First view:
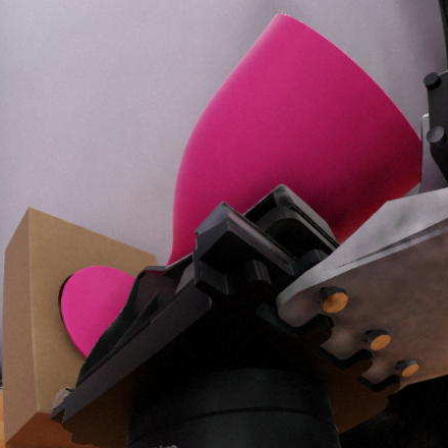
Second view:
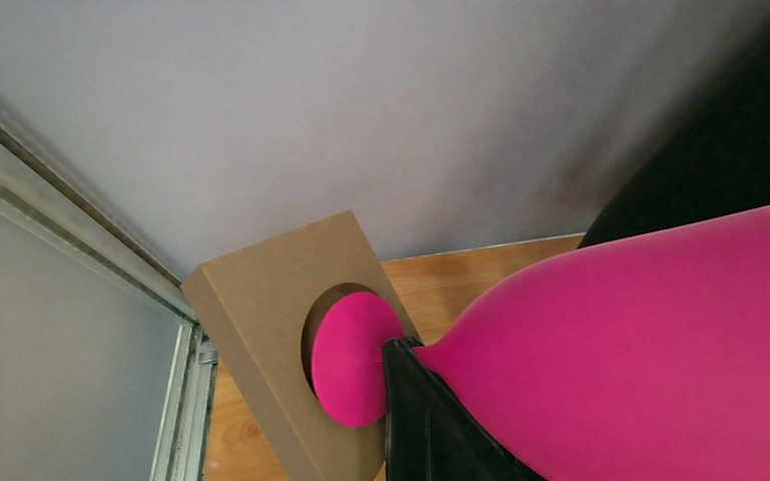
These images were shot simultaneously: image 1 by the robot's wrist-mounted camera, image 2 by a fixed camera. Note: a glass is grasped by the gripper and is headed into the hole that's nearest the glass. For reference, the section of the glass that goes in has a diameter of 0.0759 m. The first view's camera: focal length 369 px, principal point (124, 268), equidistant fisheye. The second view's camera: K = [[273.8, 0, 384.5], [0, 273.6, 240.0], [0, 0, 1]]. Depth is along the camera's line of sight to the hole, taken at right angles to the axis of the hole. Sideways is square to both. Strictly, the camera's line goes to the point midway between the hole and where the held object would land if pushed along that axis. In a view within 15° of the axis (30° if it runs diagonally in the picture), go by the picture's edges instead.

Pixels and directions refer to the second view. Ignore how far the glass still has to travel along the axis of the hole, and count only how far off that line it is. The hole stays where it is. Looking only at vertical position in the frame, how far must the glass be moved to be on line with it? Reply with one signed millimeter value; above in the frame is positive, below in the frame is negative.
+6.8 mm
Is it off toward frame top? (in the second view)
No
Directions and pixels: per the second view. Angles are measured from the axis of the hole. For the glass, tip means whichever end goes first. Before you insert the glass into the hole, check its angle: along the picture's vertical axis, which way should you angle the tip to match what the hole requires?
Down
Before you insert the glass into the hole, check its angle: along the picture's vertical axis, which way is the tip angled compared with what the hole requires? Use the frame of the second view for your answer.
Up
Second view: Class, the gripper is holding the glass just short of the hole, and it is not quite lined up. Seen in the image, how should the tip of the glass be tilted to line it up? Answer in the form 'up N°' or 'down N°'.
down 6°
